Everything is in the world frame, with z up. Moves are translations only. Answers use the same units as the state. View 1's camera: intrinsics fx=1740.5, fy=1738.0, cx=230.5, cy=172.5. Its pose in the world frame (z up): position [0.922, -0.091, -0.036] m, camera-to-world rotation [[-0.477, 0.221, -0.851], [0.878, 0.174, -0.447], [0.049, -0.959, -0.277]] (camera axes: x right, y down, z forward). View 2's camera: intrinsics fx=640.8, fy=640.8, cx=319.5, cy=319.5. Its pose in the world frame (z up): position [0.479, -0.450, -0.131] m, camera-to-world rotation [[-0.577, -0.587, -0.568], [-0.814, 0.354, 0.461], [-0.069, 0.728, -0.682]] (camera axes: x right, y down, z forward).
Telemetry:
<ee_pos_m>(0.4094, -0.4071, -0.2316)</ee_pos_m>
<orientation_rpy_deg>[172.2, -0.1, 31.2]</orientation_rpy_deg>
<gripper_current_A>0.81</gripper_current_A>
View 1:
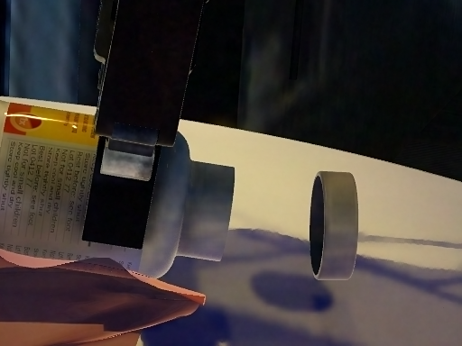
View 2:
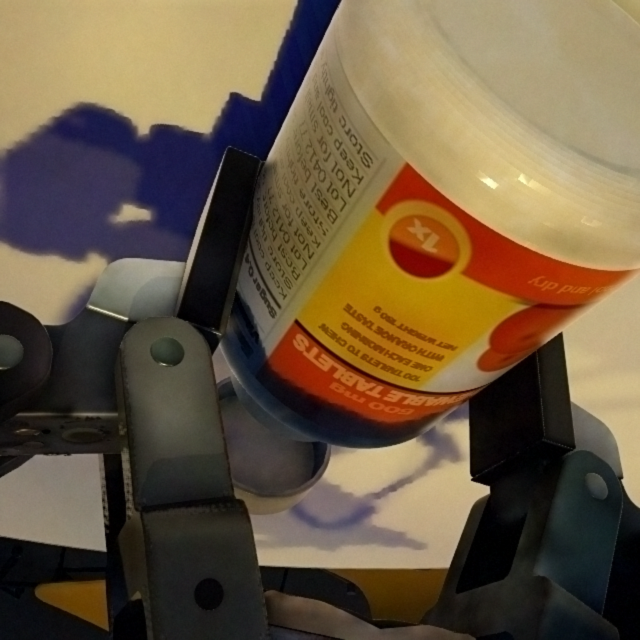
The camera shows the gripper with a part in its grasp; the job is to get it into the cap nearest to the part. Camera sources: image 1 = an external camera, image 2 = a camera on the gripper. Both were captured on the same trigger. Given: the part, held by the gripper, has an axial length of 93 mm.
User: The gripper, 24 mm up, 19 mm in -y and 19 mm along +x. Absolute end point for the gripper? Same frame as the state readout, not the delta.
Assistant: (0.4284, -0.4261, -0.2076)
